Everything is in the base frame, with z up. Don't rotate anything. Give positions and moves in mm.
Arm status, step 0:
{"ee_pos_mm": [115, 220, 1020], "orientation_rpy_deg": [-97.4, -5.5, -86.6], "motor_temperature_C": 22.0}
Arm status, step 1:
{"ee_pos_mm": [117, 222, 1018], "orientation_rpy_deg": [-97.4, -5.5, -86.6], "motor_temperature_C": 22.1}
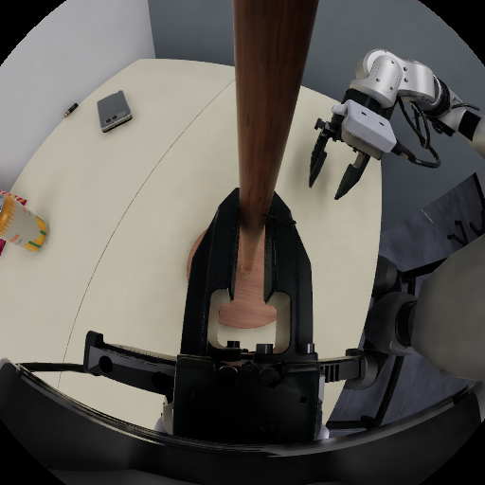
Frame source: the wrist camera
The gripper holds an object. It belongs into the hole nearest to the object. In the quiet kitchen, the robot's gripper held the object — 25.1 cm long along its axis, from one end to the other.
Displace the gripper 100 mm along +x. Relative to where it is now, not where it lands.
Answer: [100, 0, 0]

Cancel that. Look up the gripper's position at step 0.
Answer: [115, 220, 1020]

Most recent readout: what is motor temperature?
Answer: 22.1 C
